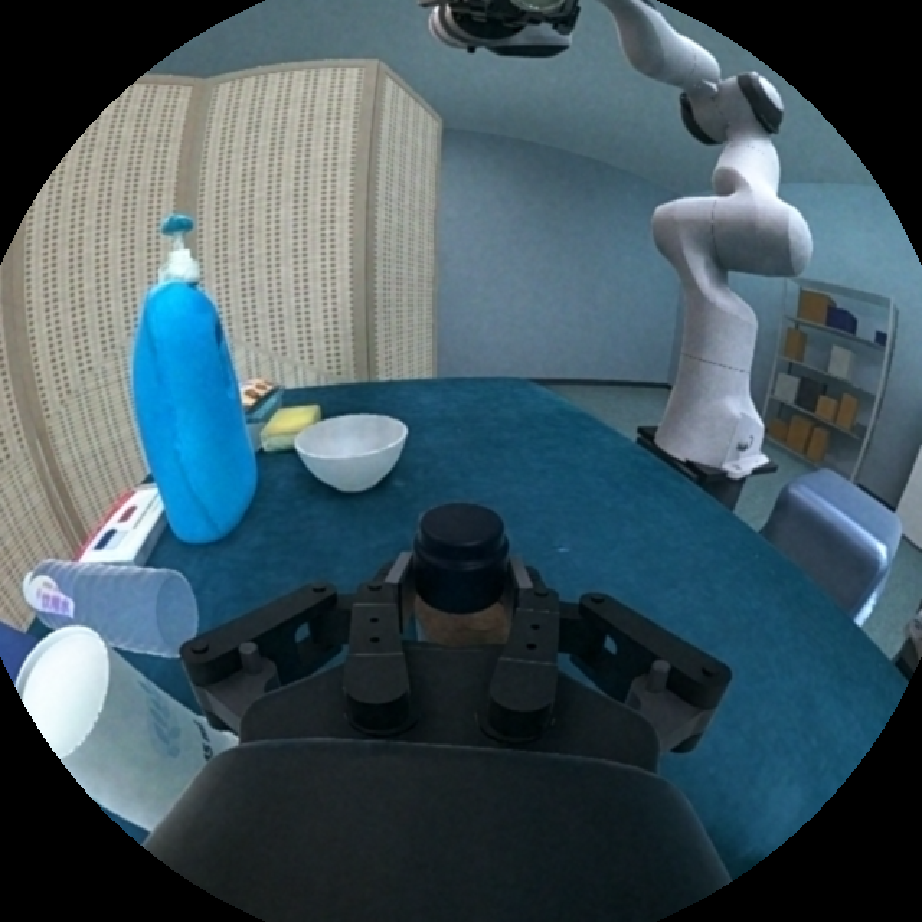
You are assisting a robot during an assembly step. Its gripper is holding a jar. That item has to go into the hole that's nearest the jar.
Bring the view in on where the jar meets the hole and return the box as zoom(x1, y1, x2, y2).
zoom(320, 440, 640, 760)
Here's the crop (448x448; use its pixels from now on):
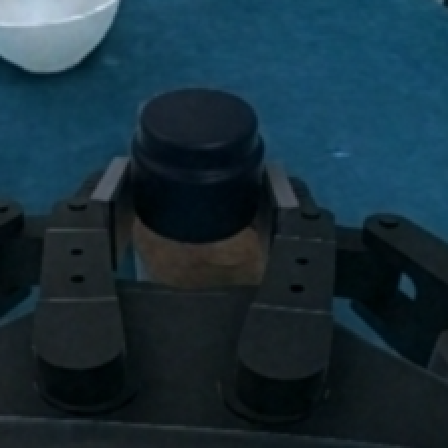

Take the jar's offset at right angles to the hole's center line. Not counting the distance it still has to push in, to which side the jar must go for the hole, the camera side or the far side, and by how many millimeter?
To the far side, 20.6 mm.

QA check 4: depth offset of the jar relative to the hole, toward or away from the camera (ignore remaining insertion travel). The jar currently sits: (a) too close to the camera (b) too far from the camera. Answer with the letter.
a

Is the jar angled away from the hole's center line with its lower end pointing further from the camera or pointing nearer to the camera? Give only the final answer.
Nearer

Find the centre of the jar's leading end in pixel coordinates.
[195, 204]

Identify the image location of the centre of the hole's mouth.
[225, 224]

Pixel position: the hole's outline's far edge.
[227, 189]

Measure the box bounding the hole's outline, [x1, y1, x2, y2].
[174, 189, 277, 265]

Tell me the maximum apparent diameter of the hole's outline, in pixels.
103

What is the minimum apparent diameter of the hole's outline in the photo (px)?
75

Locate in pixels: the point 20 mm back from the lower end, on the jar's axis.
[197, 154]

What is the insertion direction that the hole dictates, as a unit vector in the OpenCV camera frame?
[-0.02, 0.90, 0.44]

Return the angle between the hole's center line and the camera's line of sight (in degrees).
41

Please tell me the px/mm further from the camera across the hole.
1.8

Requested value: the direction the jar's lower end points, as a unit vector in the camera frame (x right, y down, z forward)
[-0.03, 0.94, 0.33]

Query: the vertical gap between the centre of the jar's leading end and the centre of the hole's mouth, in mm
32.8

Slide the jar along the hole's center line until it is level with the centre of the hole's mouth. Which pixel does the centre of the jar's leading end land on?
[194, 263]

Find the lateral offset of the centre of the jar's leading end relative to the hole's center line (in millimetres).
23.4
